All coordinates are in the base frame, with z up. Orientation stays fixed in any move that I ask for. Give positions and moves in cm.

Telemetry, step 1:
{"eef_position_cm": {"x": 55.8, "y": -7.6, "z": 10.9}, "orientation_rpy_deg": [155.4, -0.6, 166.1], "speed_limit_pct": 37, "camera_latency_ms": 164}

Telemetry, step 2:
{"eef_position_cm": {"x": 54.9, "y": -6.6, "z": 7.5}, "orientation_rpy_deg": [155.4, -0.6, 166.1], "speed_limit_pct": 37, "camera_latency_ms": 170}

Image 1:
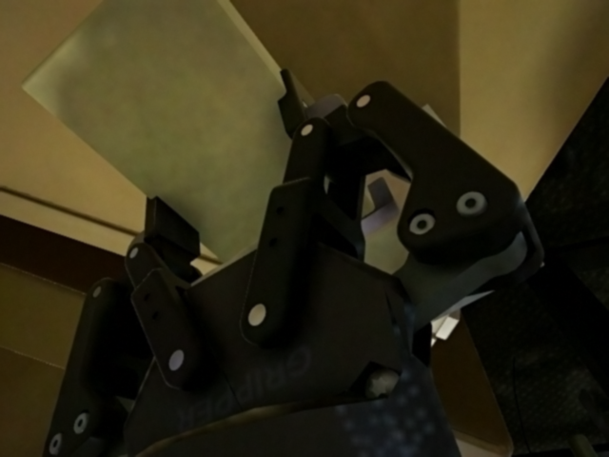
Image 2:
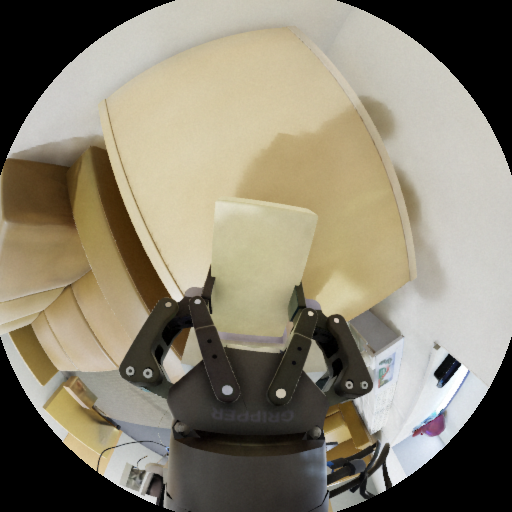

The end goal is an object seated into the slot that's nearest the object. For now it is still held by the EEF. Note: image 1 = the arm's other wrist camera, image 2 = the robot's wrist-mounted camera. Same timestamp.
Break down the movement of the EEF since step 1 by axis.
{"x": -0.9, "y": 1.0, "z": -3.4}
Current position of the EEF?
{"x": 54.9, "y": -6.6, "z": 7.5}
